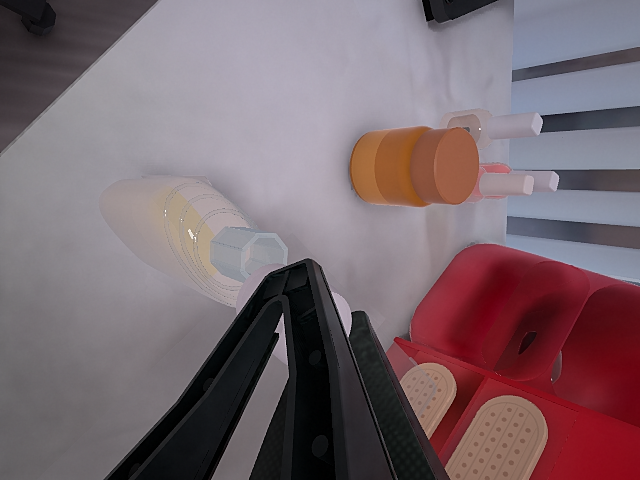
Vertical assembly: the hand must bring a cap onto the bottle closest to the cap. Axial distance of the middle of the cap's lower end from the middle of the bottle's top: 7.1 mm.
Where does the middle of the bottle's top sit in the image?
(264, 259)

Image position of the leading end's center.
(271, 300)

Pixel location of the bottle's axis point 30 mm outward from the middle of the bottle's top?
(332, 279)

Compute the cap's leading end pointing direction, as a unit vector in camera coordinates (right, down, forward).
[-0.58, -0.20, 0.79]

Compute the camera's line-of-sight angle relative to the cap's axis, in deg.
36 deg

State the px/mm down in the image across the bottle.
3.5

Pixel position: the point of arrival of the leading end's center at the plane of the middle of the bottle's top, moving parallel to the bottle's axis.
(257, 295)

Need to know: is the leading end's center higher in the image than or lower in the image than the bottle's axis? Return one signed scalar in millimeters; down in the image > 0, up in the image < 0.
10.1

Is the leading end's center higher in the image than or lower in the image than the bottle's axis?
lower

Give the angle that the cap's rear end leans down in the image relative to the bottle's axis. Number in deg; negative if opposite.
5

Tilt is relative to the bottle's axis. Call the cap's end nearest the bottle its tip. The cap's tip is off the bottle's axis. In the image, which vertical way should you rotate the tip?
Down
